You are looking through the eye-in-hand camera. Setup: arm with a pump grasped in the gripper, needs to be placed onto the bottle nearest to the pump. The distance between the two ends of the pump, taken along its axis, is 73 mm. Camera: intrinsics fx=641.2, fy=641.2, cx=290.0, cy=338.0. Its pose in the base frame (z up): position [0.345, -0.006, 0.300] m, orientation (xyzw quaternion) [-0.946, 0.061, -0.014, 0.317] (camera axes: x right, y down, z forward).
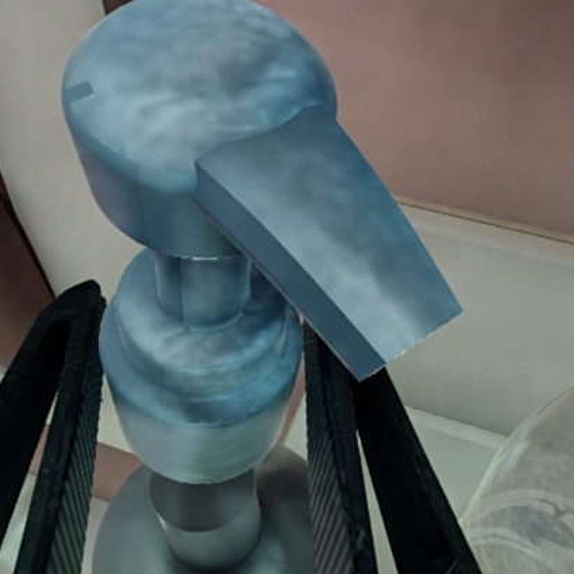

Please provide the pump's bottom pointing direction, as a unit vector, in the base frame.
[-0.11, 0.13, -0.98]
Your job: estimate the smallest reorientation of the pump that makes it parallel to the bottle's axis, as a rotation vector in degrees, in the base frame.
[-8, -6, 0]
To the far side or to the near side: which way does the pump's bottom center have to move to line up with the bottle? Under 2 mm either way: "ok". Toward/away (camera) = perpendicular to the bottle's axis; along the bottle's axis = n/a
Far side
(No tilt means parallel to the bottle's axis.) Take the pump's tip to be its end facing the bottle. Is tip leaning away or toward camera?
away
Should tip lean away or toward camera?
toward
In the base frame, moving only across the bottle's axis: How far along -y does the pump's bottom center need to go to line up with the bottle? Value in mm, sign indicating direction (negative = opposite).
-2.0
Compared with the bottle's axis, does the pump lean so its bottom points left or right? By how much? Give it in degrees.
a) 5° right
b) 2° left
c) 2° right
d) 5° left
d
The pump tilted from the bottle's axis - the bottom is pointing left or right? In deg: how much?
Left, 5°
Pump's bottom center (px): x=203, y=404
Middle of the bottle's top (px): x=202, y=481
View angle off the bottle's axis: 26°
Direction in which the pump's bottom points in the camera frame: [-0.12, 0.50, 0.86]
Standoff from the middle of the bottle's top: 35.4 mm
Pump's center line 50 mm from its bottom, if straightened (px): x=152, y=183
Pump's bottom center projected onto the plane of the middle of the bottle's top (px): x=222, y=486
